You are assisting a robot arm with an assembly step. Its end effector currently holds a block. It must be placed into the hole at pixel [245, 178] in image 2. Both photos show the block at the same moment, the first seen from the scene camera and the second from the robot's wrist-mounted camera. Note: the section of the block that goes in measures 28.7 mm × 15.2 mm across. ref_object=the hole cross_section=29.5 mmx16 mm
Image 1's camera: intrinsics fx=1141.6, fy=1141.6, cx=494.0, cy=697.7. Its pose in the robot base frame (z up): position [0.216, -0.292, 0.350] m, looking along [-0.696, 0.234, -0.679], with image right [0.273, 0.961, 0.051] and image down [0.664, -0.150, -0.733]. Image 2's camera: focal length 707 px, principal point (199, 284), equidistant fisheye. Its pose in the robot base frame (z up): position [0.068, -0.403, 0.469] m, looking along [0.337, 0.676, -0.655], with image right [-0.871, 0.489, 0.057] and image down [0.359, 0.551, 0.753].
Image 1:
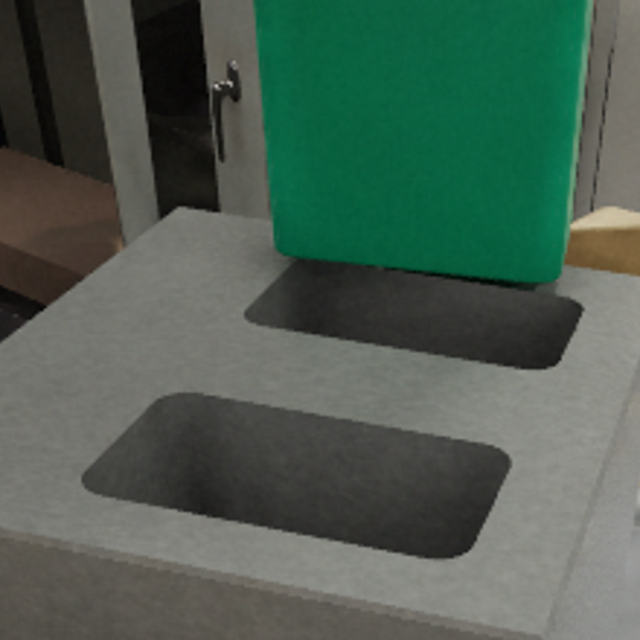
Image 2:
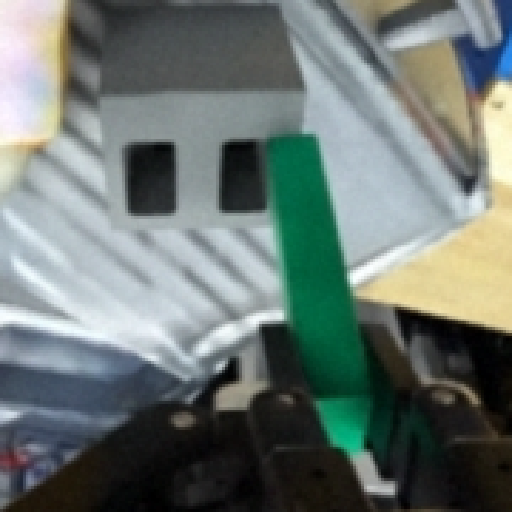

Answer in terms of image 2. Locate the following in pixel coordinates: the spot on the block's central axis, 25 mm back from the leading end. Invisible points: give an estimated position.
(302, 228)
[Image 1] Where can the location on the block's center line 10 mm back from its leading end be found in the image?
(427, 136)
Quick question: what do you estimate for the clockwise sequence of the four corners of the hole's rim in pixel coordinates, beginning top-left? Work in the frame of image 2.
(221, 140), (275, 140), (267, 212), (218, 213)
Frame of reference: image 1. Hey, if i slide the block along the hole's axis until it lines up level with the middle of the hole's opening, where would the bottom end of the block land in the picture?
(426, 248)
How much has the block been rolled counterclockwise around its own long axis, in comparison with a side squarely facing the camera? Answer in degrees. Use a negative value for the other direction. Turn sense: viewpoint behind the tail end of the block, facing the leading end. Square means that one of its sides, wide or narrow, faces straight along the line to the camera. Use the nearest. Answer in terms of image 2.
-7
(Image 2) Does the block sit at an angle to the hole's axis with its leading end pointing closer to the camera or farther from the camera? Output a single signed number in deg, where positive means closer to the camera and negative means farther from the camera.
0
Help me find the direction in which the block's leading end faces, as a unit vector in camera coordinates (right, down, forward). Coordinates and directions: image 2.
[-0.02, -0.76, 0.65]
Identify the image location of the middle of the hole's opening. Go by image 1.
(417, 310)
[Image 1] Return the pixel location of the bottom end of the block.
(426, 240)
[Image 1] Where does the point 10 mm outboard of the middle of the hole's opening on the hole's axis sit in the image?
(417, 200)
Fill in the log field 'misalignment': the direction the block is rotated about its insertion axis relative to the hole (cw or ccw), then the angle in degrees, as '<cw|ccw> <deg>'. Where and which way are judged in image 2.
ccw 7
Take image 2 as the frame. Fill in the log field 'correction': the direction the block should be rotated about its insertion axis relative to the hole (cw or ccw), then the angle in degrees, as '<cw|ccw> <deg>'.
cw 7
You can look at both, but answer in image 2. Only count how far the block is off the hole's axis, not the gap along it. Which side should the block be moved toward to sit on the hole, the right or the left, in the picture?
left
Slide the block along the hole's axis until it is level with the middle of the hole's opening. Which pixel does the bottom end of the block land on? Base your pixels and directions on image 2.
(292, 169)
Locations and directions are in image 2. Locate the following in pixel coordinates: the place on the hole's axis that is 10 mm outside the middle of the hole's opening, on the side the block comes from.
(249, 200)
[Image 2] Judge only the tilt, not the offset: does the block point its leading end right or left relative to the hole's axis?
right
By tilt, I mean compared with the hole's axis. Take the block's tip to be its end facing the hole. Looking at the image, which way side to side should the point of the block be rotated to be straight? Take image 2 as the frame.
Left
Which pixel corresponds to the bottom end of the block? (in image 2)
(292, 170)
